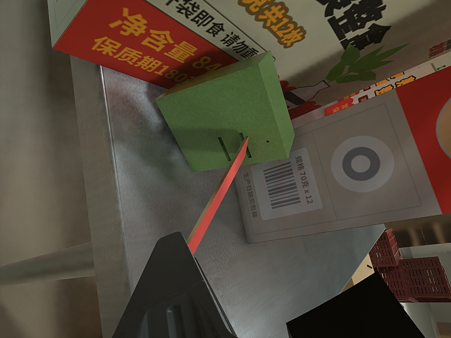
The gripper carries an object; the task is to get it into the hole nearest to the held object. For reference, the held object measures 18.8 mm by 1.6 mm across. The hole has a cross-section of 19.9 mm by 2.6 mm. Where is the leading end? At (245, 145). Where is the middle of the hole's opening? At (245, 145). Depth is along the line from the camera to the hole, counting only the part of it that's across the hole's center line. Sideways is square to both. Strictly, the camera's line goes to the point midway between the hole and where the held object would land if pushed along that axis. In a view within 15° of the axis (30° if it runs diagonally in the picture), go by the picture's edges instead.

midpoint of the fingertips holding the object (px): (175, 249)
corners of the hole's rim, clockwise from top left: (238, 133), (241, 132), (251, 157), (248, 158)
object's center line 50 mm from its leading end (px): (214, 203)
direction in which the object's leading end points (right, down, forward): [0.39, -0.68, 0.63]
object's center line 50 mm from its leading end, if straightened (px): (219, 195)
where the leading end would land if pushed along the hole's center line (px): (247, 142)

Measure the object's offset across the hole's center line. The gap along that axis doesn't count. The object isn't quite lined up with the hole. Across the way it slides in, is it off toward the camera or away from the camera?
toward

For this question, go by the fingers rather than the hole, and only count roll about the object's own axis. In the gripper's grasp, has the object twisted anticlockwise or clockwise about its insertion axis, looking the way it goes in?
Clockwise

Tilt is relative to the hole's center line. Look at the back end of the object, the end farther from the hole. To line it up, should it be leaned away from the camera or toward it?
Toward it

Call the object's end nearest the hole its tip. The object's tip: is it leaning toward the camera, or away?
toward

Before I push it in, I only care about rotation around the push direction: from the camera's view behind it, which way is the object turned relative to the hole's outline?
Clockwise

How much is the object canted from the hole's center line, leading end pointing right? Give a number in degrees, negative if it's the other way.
0
